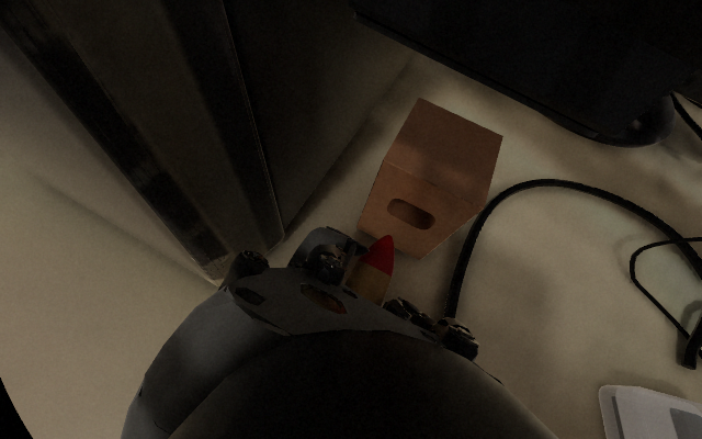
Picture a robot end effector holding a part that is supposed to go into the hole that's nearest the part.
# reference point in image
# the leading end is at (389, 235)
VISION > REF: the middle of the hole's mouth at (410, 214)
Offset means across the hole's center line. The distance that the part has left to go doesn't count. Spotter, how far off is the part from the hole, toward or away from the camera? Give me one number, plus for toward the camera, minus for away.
-13 mm
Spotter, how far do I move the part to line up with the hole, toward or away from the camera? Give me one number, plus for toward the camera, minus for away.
+13 mm
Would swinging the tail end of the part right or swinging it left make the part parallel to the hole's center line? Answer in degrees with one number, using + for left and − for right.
-0.1
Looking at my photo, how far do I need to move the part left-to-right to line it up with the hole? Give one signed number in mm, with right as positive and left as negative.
+6 mm
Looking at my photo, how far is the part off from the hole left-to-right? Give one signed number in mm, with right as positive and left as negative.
-6 mm
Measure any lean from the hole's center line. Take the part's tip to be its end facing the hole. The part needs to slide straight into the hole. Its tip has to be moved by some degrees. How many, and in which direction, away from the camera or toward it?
6.3 degrees, away from the camera.
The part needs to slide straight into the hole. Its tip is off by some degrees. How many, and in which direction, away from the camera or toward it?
6.3 degrees, toward the camera.
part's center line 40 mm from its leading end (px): (363, 293)
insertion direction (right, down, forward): [0.44, -0.77, 0.47]
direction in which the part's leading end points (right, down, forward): [0.44, -0.81, 0.37]
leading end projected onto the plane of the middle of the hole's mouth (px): (396, 221)
